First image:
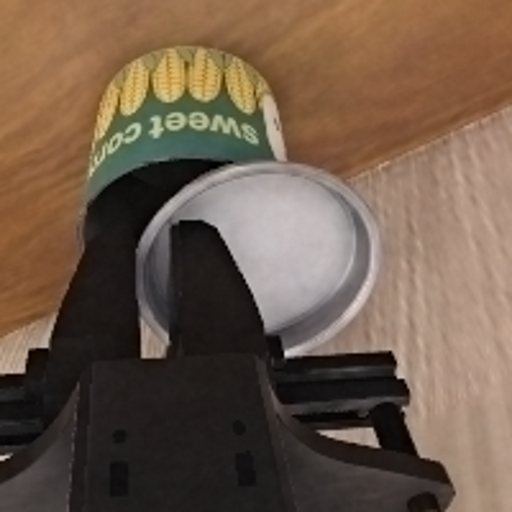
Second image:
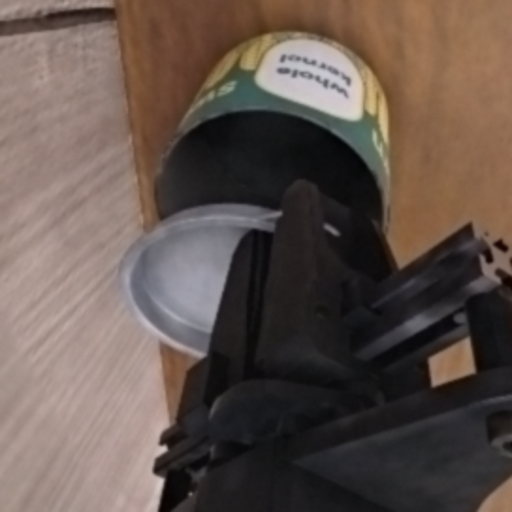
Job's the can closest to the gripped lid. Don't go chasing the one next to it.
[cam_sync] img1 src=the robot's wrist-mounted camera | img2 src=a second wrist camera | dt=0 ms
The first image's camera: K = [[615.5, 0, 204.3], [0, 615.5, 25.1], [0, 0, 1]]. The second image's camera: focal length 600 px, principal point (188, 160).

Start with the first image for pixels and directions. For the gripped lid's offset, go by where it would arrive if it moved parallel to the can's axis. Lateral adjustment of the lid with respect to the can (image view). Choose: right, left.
Left
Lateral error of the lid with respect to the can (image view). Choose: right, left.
Right
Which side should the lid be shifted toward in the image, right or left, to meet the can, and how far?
Left, 17.8 mm
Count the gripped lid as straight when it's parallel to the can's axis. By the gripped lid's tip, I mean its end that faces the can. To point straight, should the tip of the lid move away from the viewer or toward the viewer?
toward
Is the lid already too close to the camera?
Yes
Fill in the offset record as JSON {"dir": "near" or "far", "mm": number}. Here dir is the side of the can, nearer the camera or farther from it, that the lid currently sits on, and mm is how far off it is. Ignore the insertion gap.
{"dir": "near", "mm": 3.4}
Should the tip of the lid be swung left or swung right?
It should be swung right.
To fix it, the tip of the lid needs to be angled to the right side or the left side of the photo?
It needs to be angled to the right side.
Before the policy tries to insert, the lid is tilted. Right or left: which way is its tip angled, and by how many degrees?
Left, 6 degrees
